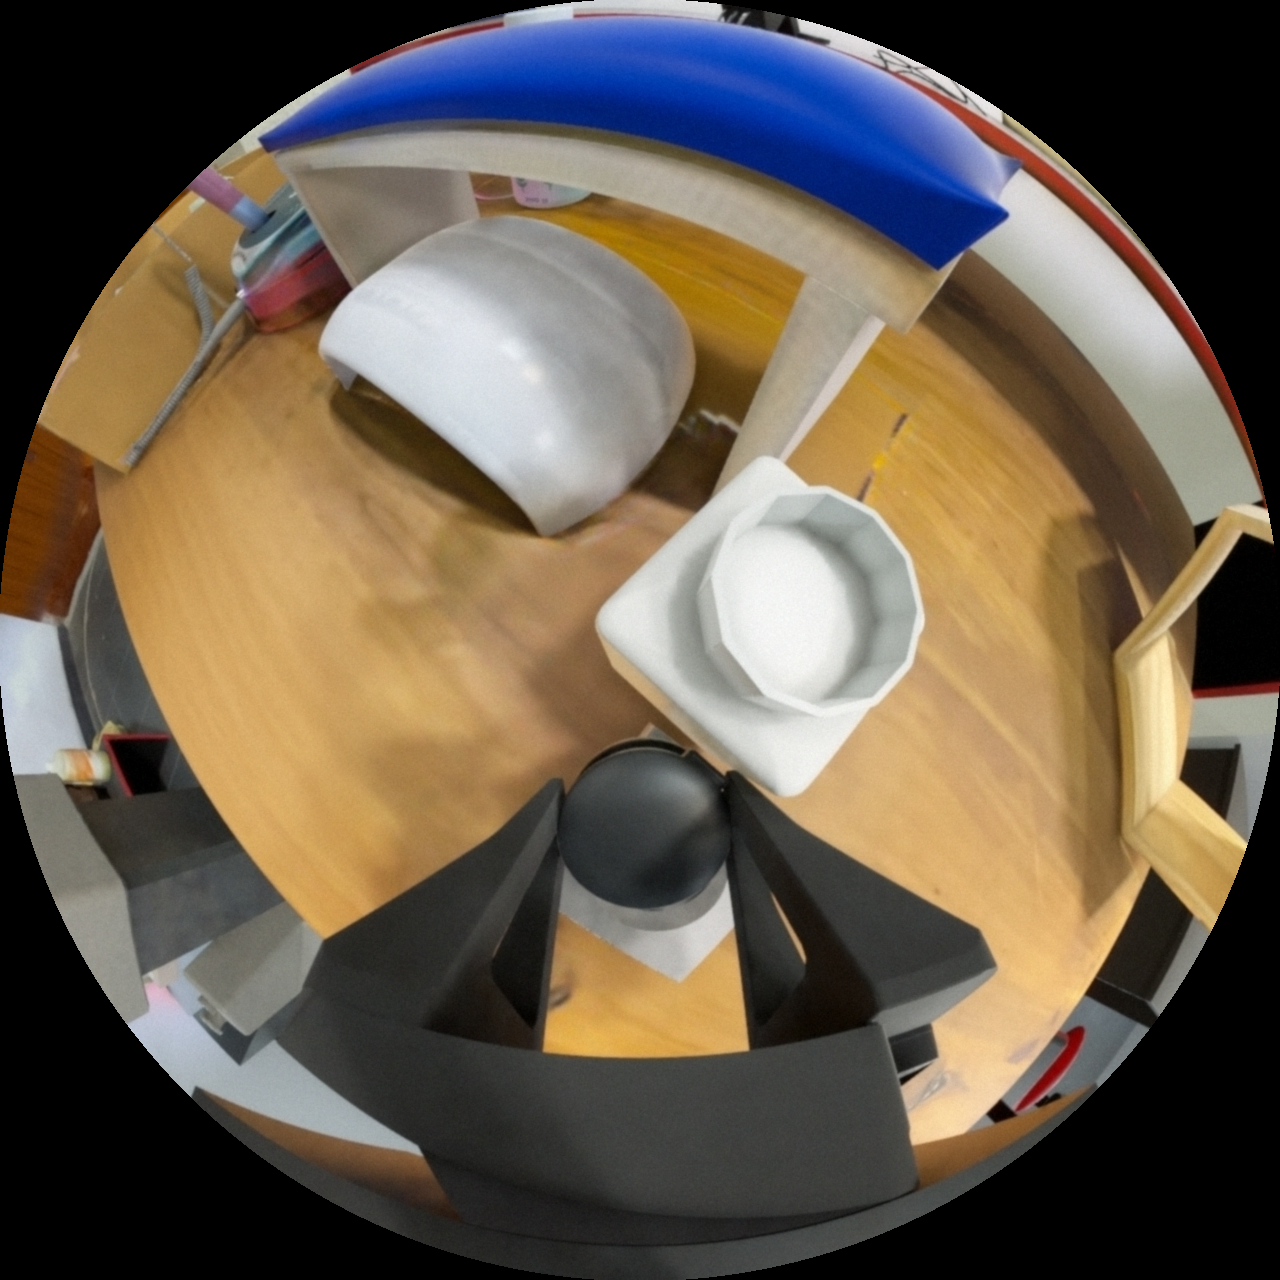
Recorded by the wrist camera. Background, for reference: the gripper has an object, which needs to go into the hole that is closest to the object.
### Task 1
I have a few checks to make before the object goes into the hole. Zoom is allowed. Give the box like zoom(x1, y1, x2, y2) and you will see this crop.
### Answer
zoom(360, 570, 790, 1000)
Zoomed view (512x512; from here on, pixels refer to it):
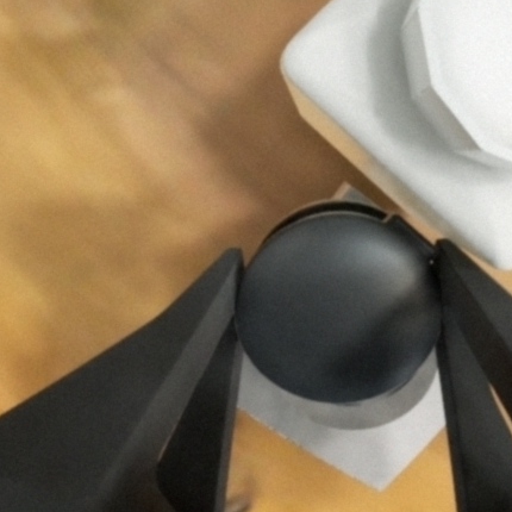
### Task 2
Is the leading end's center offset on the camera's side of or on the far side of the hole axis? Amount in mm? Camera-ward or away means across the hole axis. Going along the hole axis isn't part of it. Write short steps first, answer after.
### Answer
Leading end at (338, 280), hole at (356, 362)
Gap along the axis ≈ 3.6 mm
Pushed straight in, it lands at (338, 277)
Its miss has a component of 87.5 px towards the camera
Scale that way ≈ 3.4 px/mm
Offset = 87.5 / 3.4 = 25.7 mm
Answer: 25.7 mm to the camera's side
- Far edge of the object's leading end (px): (355, 356)
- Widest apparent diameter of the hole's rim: 166 px
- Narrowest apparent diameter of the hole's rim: 143 px
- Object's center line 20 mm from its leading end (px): (342, 300)
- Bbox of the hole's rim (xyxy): [272, 286, 438, 430]
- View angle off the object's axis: 14°
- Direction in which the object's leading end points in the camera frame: [-0.04, 0.14, 0.99]
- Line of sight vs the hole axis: 23°
